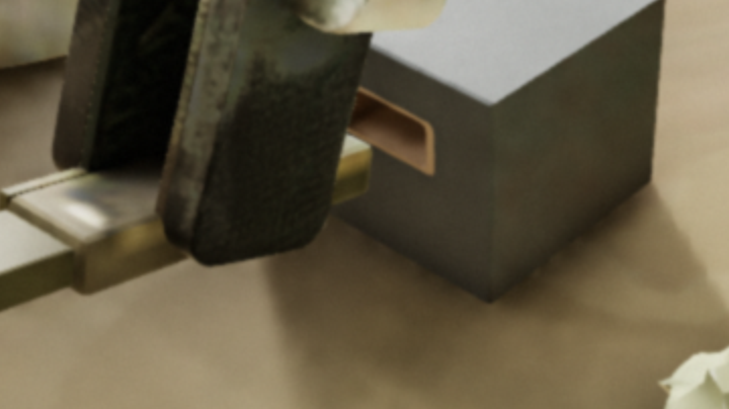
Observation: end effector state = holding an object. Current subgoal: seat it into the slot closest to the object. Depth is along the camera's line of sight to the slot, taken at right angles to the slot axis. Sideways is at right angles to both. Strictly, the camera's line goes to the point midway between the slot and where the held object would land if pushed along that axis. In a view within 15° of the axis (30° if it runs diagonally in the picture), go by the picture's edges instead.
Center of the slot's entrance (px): [383, 124]
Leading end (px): [330, 147]
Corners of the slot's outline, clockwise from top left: [341, 80], [426, 124], [426, 169], [343, 125]
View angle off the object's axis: 48°
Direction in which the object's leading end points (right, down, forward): [0.58, -0.21, 0.79]
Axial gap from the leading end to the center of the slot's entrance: 14 mm
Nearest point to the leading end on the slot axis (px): [309, 170]
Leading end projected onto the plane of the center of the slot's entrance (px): [406, 101]
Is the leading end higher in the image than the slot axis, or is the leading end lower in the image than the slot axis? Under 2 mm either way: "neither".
neither
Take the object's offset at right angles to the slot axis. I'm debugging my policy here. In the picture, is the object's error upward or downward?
Upward
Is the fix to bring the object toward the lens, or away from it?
Away from the lens, 7 mm.
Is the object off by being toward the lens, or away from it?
Toward the lens, 7 mm.
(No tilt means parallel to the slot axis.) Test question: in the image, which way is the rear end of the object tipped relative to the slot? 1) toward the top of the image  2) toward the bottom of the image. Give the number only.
1
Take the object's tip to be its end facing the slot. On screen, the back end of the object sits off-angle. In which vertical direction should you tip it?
Down
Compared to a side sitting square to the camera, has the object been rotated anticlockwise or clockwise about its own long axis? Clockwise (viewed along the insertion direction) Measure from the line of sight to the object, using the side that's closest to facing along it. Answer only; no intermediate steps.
Clockwise
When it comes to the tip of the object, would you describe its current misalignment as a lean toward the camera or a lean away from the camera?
Away
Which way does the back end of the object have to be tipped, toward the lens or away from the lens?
Away from the lens
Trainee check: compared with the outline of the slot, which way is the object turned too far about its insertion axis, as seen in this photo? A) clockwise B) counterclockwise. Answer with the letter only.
B
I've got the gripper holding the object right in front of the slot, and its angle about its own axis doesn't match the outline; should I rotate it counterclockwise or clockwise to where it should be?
Rotate it 3° clockwise.
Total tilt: 13°
